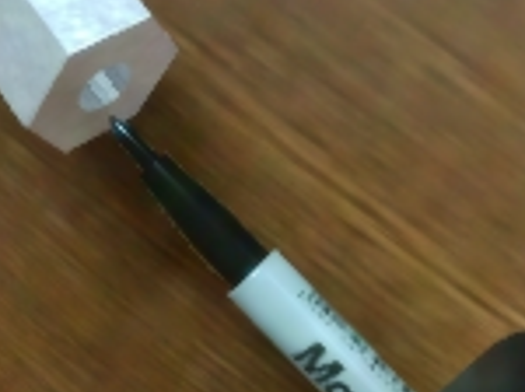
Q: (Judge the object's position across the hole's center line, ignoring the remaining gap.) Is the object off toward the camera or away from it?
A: away
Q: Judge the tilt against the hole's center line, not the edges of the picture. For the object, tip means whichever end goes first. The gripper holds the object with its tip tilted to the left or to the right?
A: The tip is tilted to the left.
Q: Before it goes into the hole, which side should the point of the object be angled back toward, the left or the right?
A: It should be angled back toward the right.
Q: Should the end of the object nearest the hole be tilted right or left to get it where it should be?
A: right
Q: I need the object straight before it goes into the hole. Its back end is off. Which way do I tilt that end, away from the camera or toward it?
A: Toward the camera.
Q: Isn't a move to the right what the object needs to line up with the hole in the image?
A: Yes
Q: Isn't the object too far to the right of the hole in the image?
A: No
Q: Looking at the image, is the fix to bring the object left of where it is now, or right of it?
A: The fix is to bring it right.
